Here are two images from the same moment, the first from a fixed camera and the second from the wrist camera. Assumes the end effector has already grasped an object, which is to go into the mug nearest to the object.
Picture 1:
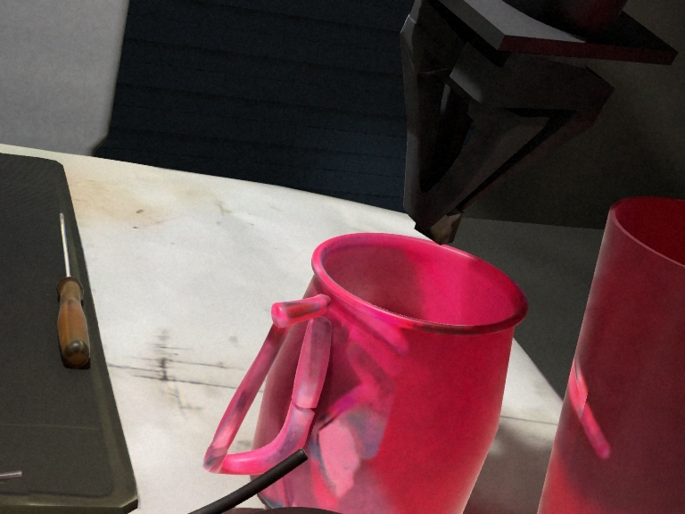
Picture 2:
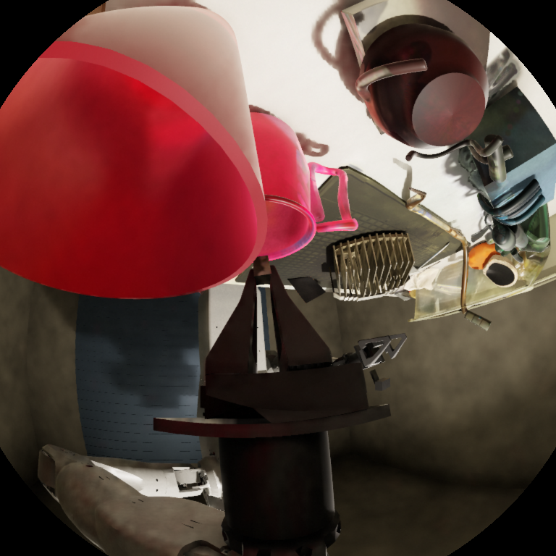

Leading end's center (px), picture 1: (434, 234)
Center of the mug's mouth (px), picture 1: (420, 278)
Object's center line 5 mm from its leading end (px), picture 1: (437, 223)
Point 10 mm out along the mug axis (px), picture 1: (426, 256)
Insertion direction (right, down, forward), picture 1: [-0.21, 0.91, 0.35]
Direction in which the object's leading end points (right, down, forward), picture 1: [-0.26, 0.88, 0.40]
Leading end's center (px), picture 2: (260, 261)
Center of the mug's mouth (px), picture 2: (252, 237)
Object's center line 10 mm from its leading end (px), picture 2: (261, 275)
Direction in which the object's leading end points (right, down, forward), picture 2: [-0.09, -0.92, 0.39]
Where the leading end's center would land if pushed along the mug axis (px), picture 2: (258, 233)
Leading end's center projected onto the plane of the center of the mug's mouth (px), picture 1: (421, 284)

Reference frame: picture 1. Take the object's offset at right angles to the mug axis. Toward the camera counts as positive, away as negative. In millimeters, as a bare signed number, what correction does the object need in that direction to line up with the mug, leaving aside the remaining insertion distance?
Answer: -7.1

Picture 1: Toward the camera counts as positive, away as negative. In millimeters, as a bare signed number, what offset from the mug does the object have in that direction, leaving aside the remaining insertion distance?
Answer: 7.1

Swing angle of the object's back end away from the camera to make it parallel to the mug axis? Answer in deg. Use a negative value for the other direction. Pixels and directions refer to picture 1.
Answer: 3.0

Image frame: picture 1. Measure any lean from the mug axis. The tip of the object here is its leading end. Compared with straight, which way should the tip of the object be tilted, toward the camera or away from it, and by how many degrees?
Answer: Toward the camera, 3.0°

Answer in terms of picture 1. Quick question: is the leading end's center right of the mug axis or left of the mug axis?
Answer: Right

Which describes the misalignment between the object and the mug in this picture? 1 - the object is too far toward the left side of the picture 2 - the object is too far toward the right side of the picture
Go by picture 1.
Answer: 2

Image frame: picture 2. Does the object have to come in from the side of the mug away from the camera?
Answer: No

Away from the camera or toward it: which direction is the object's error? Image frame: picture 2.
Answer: Toward the camera.
